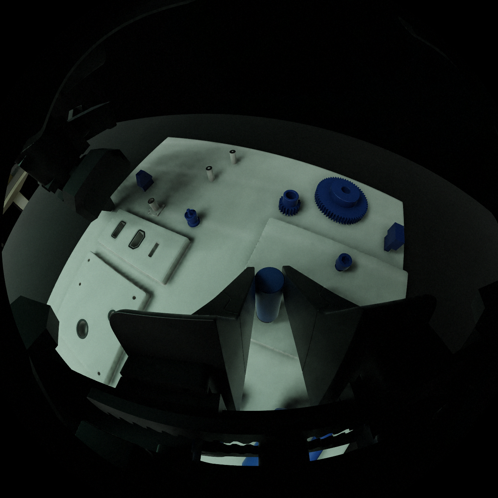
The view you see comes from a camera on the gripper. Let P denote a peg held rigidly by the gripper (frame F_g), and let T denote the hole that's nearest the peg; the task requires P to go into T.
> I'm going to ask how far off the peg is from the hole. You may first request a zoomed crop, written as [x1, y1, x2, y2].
[220, 260, 320, 360]
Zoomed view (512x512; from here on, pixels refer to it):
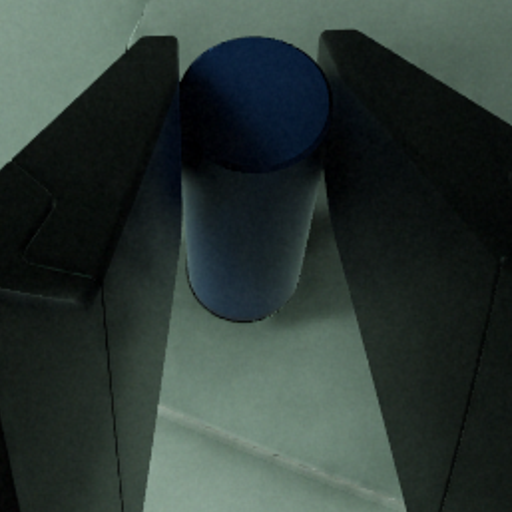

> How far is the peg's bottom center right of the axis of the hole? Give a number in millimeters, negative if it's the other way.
-0.3

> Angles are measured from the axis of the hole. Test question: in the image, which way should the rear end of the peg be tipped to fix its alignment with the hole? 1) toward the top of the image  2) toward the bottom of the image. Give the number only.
2

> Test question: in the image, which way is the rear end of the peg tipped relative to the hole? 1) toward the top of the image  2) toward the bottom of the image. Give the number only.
1

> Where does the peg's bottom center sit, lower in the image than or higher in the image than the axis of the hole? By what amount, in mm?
Lower, 1.5 mm

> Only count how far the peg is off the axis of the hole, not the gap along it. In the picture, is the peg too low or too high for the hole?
It's too low in the picture.

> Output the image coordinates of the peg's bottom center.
[244, 269]

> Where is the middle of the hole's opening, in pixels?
[243, 266]

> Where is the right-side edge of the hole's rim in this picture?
[300, 264]

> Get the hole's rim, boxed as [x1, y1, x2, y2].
[187, 212, 300, 322]

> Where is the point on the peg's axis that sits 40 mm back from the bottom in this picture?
[252, 141]

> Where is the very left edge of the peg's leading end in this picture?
[188, 270]

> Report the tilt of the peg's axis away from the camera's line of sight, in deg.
20°

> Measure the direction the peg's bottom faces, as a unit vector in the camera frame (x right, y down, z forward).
[0.06, 0.62, 0.78]

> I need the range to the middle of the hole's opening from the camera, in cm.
15.3 cm

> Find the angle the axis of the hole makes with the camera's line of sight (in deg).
8°

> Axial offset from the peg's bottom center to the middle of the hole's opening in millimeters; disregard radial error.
Can't tell exactly when looking along the axis: probably 0 to 15 mm. A side view would settle it.

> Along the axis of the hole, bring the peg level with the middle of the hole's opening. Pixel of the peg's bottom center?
[242, 276]

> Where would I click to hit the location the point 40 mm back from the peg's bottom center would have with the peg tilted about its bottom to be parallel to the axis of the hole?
[258, 217]
